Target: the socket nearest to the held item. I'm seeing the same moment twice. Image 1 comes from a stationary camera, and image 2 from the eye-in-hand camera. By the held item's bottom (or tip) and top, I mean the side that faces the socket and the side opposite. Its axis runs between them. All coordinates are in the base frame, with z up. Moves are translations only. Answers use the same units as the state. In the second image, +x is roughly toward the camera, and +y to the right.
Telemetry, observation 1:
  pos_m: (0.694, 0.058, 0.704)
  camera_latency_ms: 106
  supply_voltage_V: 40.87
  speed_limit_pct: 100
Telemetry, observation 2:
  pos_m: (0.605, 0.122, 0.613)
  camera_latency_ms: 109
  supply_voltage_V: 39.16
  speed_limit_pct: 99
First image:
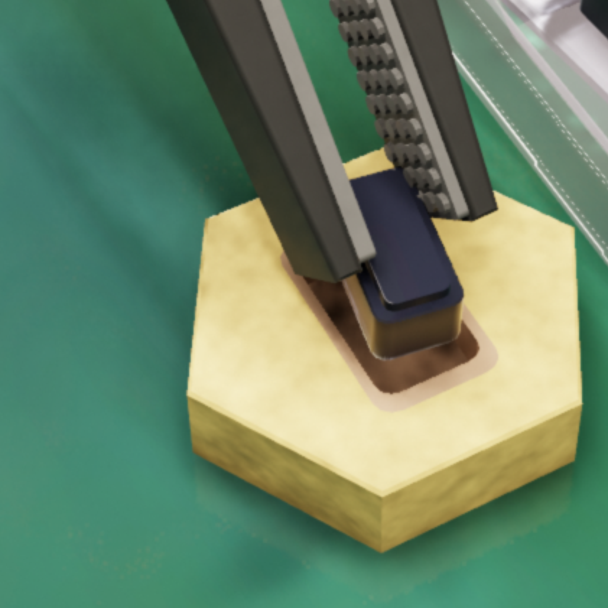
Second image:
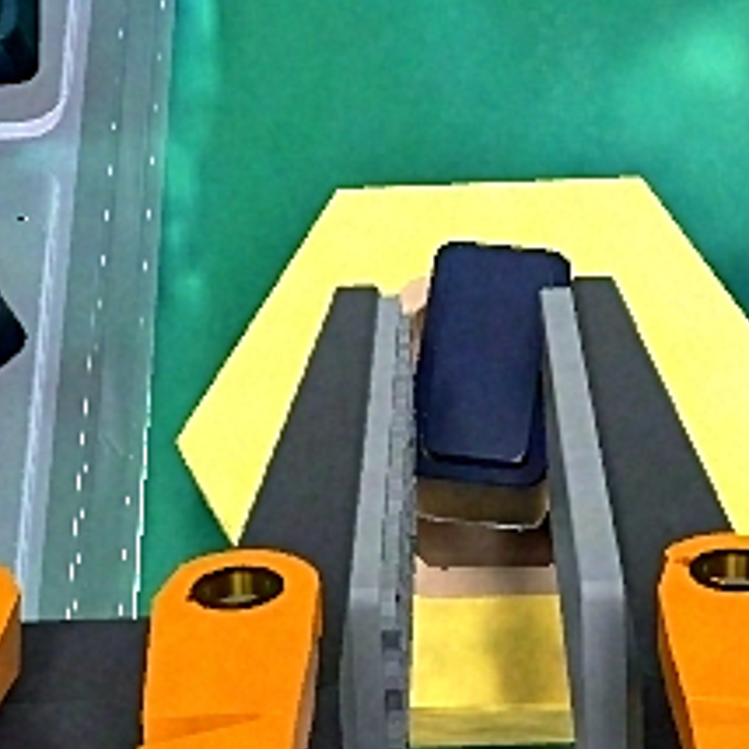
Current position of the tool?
(0.605, 0.122, 0.613)
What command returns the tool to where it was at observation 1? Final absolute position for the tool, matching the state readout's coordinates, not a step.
(0.694, 0.058, 0.704)
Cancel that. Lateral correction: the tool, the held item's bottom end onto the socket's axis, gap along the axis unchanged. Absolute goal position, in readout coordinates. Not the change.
(0.605, 0.122, 0.613)
